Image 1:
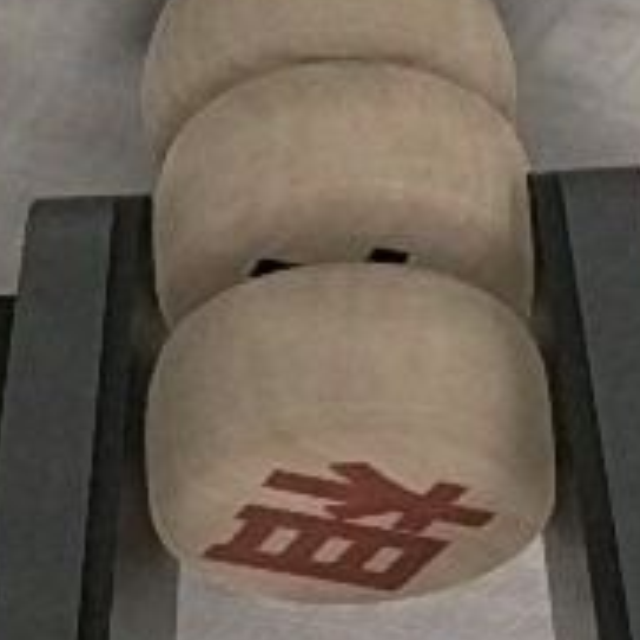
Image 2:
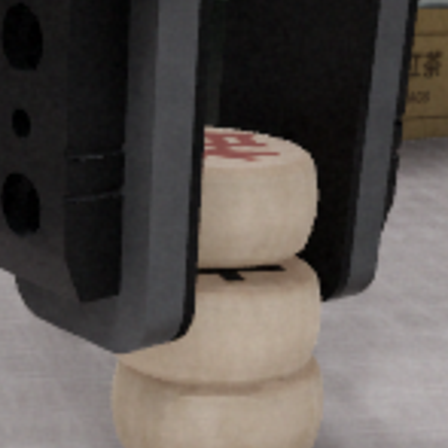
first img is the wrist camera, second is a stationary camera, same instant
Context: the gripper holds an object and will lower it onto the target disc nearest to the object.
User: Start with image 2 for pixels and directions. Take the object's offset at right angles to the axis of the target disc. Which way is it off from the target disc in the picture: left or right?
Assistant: Left
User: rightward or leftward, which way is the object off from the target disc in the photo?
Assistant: leftward
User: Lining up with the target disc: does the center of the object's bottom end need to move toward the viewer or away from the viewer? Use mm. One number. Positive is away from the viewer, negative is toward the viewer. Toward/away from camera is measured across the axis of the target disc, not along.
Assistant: -2.1
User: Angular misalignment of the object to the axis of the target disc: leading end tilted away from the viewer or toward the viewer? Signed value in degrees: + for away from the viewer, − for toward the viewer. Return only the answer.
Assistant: 1
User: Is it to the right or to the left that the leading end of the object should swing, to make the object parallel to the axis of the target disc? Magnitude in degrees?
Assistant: 1° right
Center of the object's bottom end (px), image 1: [346, 363]
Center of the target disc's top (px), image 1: [350, 311]
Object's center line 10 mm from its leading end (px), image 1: [353, 513]
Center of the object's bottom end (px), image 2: [204, 239]
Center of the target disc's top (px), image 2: [215, 262]
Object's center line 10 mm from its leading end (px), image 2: [210, 152]
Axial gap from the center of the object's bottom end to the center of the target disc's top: 2.1 mm
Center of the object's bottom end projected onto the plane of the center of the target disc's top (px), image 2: [203, 257]
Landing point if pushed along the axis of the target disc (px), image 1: [345, 333]
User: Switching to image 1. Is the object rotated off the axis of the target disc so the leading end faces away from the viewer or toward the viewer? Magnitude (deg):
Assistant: 1° away
